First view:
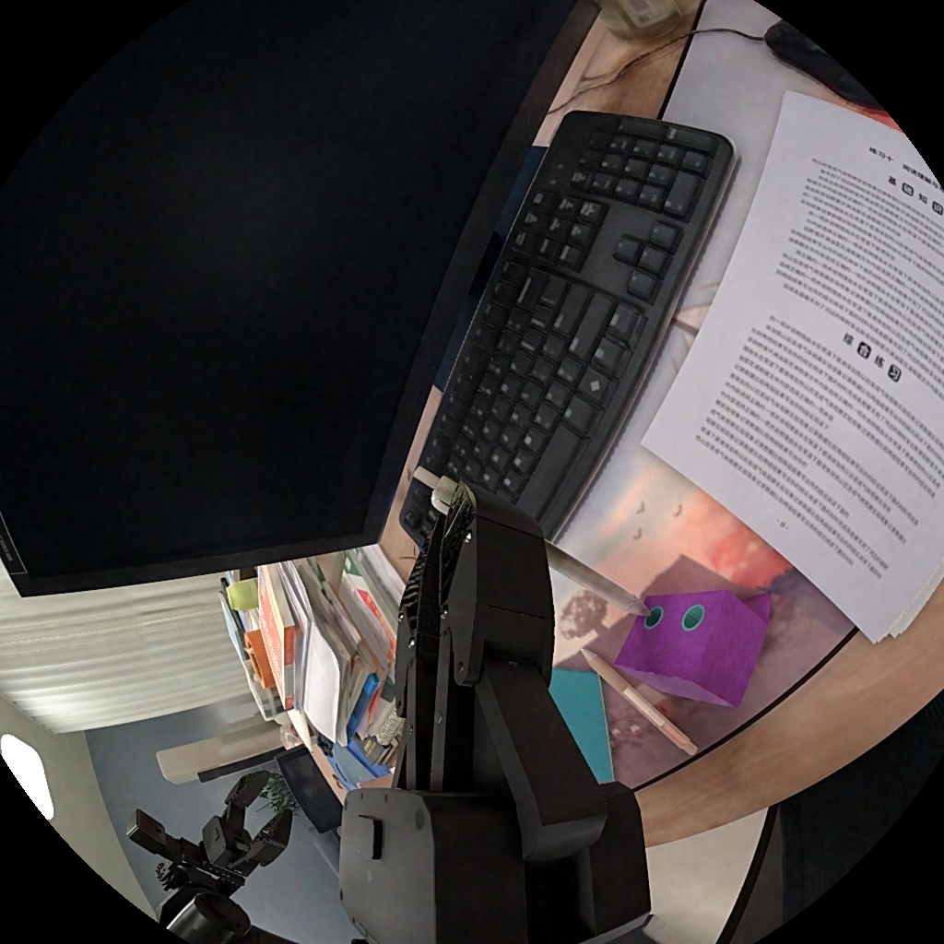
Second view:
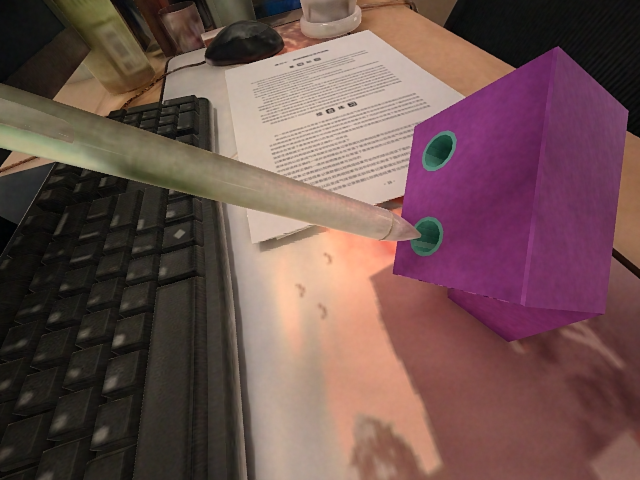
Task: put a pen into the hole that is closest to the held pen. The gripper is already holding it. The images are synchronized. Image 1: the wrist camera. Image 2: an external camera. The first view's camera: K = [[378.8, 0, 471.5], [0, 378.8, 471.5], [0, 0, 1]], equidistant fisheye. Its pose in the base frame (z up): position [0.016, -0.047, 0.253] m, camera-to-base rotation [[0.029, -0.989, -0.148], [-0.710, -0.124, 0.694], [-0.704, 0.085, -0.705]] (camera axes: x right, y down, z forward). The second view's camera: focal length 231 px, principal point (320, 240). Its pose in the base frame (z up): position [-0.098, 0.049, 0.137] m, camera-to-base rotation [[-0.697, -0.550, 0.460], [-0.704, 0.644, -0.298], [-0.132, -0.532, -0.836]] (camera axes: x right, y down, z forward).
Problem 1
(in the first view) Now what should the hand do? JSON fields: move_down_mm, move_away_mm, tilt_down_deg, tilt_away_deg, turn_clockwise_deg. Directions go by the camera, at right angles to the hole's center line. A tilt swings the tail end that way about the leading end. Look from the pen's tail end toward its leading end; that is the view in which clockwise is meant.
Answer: {"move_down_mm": 0.0, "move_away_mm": -0.2, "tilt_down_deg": -3, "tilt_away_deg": 3, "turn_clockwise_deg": 0}
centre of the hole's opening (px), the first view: (653, 617)
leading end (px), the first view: (650, 615)
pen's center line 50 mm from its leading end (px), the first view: (582, 574)
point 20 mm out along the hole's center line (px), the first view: (629, 600)
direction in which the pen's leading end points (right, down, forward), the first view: [0.84, 0.53, 0.05]
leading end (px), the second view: (419, 235)
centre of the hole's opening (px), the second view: (425, 236)
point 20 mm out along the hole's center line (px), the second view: (380, 226)
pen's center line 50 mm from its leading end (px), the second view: (286, 197)
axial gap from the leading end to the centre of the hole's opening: 2.6 mm
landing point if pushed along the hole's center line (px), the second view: (425, 236)
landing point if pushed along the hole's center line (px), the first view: (653, 617)
